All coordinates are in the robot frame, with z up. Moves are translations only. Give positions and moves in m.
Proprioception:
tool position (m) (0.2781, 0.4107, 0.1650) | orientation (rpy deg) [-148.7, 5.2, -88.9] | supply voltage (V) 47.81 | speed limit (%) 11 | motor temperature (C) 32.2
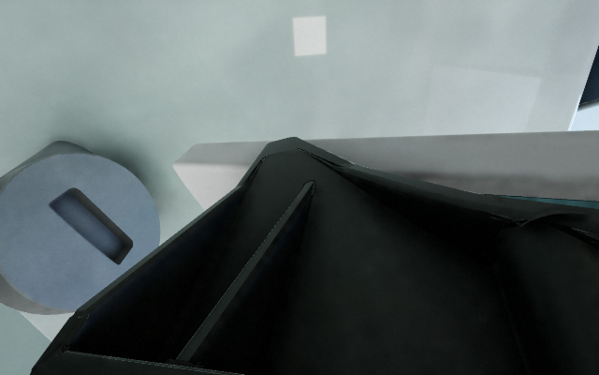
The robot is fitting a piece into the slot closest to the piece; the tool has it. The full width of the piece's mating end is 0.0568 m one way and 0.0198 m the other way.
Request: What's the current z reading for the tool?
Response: 0.1650

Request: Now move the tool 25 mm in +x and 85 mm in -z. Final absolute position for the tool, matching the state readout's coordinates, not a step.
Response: (0.3031, 0.4107, 0.0800)
